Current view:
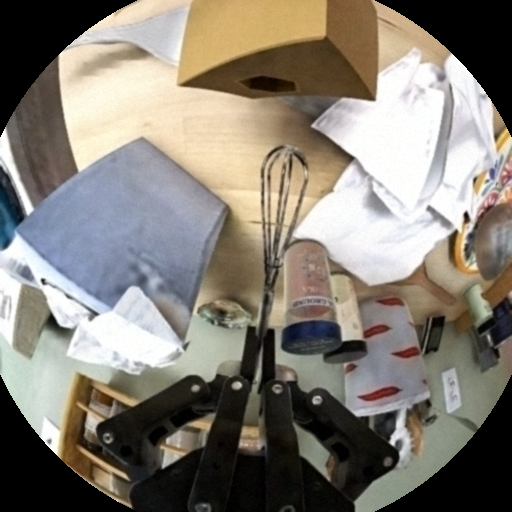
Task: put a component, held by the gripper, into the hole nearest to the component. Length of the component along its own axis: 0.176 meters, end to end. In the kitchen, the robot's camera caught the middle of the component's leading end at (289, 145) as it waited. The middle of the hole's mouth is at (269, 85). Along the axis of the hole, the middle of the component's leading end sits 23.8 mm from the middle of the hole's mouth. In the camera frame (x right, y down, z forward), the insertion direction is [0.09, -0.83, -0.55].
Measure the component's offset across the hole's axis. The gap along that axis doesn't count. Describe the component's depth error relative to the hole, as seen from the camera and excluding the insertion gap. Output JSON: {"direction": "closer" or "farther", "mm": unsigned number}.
{"direction": "closer", "mm": 4.4}

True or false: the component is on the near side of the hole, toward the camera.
True

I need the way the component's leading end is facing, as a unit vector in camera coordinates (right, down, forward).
[0.10, -0.87, -0.49]

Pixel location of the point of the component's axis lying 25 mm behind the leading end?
(280, 210)

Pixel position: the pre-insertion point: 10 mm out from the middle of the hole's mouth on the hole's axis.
(266, 108)

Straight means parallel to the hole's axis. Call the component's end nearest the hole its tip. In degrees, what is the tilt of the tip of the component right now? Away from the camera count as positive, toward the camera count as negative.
+4°

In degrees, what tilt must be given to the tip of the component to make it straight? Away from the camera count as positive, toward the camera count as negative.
-4°

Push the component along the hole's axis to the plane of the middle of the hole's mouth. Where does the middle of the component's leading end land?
(296, 85)

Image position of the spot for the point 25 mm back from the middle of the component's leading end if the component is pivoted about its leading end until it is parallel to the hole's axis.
(280, 208)
